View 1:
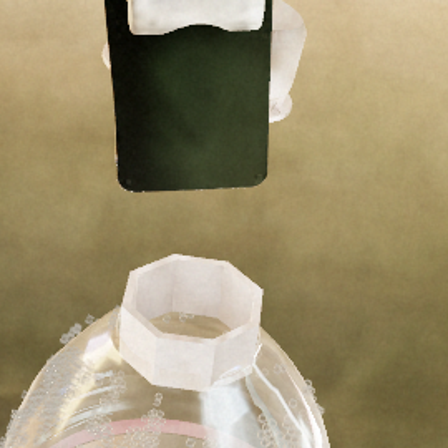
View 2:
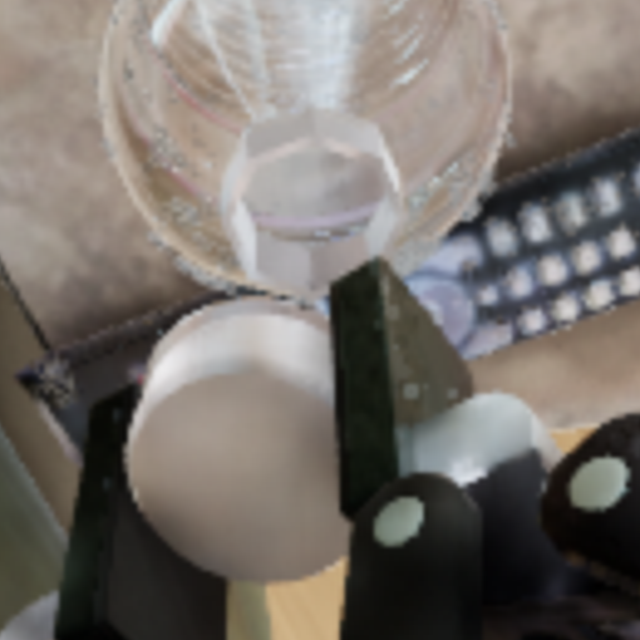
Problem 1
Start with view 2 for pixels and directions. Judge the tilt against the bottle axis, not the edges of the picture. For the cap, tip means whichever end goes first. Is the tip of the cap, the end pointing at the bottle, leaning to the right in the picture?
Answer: Yes

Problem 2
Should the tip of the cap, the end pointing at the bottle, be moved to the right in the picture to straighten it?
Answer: No

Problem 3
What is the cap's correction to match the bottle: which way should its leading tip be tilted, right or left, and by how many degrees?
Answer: Left, 12 degrees

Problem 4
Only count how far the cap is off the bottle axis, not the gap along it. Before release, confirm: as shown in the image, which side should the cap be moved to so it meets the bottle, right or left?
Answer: Right

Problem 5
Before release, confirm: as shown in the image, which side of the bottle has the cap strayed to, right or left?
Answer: Left

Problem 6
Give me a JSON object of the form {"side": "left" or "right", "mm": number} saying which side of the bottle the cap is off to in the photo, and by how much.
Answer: {"side": "left", "mm": 7}

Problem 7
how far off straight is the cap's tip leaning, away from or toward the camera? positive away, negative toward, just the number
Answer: +5°

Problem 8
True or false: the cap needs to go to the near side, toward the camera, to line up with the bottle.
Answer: True

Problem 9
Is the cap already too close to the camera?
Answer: No

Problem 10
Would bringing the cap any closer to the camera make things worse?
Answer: No
